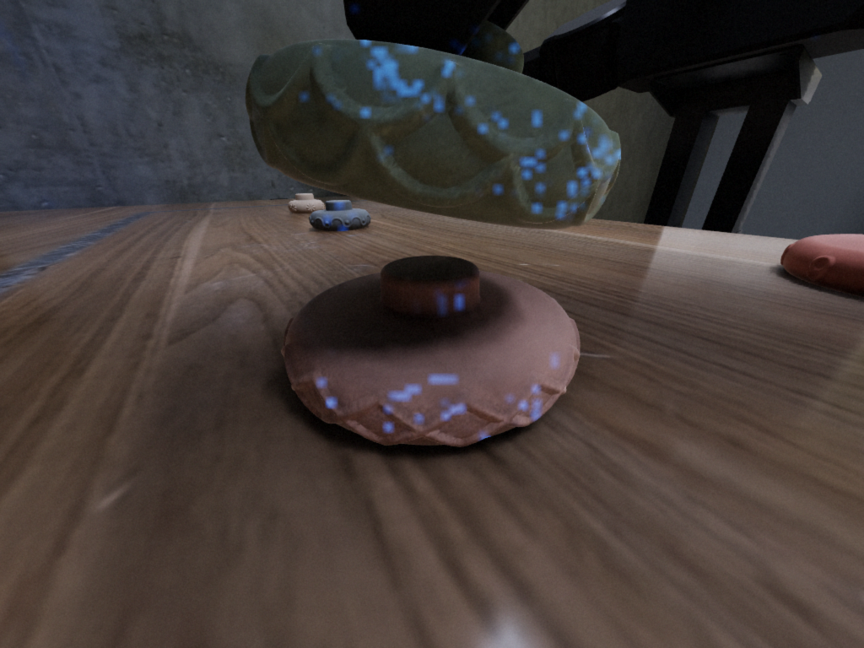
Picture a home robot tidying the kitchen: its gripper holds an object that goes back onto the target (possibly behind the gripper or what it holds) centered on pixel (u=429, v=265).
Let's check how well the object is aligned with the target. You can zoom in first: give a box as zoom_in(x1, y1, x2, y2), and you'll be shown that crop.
zoom_in(200, 0, 700, 500)
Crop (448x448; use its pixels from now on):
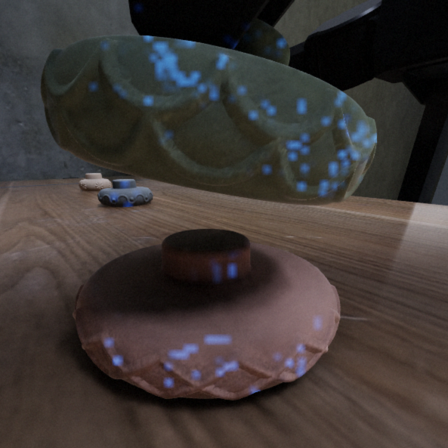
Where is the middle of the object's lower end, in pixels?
[206, 178]
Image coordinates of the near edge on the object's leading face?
[207, 195]
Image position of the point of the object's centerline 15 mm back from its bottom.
[218, 106]
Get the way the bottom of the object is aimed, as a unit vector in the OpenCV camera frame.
[-0.17, 0.88, 0.45]
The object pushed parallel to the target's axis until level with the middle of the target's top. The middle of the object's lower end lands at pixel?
[207, 242]
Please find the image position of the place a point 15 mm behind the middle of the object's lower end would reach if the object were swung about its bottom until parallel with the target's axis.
[205, 105]
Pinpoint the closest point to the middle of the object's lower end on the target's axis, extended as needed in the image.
[204, 177]
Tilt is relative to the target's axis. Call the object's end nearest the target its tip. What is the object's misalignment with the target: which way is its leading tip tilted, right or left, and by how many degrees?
Left, 11 degrees
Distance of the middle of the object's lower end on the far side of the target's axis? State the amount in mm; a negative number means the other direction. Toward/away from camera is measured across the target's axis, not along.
-4
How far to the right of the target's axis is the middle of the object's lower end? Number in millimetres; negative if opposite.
0
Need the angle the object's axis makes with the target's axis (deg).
11 deg
